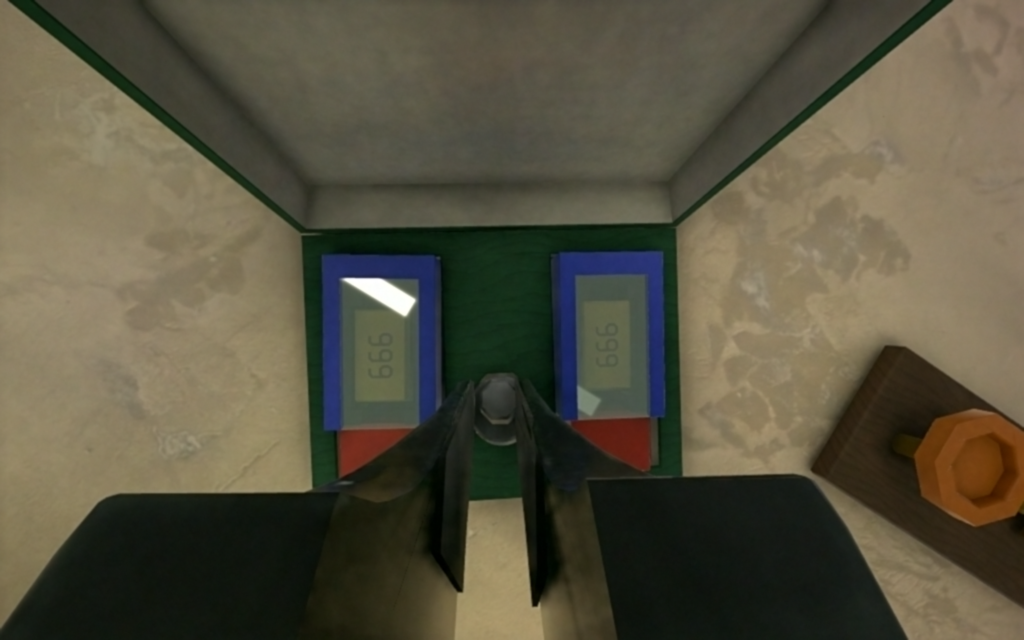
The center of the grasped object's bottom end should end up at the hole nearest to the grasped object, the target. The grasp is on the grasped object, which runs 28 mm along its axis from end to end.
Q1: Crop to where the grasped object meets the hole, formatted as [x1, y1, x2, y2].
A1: [390, 340, 560, 510]
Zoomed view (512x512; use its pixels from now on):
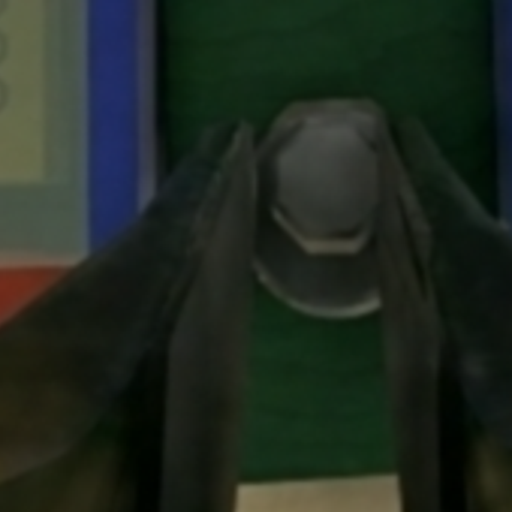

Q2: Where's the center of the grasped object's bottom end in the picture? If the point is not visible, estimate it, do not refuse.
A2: (336, 221)

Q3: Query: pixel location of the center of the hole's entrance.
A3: (334, 195)

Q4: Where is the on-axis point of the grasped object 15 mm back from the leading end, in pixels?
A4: (333, 200)

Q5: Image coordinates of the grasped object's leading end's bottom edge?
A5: (335, 318)

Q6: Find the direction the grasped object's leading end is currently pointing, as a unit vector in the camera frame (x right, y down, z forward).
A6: [0.01, 0.40, 0.91]

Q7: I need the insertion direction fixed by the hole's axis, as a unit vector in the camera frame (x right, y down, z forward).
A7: [-0.07, -0.02, 1.00]

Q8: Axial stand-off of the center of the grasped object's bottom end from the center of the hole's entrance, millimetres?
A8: Hard to tell from nearly end-on: probably 2 to 21 mm. A look from the side would settle it.

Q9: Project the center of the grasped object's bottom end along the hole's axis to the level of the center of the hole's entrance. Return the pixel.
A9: (332, 196)

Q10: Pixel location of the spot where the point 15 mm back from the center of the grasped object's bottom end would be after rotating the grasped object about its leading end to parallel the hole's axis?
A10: (342, 251)

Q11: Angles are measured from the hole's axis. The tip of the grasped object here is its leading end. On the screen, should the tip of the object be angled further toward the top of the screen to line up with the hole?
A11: Yes

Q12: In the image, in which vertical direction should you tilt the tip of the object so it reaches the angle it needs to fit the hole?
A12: Up

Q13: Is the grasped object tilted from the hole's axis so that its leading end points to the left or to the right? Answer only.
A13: right

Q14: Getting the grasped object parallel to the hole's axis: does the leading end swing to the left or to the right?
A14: left
